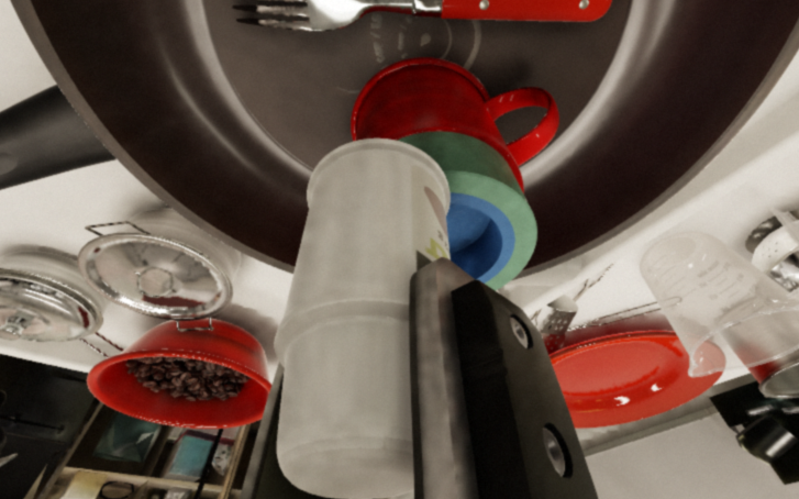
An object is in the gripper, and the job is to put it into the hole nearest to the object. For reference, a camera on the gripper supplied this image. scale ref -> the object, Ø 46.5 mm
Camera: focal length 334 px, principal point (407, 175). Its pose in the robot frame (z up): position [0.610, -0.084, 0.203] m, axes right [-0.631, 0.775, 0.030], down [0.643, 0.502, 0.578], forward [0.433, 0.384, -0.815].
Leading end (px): (379, 198)
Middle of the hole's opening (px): (440, 251)
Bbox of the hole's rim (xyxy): [377, 203, 502, 289]
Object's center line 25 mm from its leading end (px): (375, 257)
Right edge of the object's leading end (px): (449, 195)
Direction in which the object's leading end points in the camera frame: [-0.03, -0.58, 0.81]
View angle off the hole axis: 49°
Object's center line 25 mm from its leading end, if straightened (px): (375, 257)
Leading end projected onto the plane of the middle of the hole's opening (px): (379, 196)

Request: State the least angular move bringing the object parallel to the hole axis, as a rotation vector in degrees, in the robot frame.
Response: [0, 0, 0]

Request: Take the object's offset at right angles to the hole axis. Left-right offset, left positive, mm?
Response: 20.5 mm

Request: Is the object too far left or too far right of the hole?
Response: left

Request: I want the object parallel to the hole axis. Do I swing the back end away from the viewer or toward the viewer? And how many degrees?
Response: 0°

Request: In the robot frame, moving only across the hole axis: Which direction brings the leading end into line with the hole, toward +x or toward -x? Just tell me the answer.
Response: +x

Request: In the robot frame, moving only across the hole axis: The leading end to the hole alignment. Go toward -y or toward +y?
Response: +y

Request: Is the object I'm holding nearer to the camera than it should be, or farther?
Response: It's nearer than it should be.

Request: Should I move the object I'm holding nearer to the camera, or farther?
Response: I should move it farther.
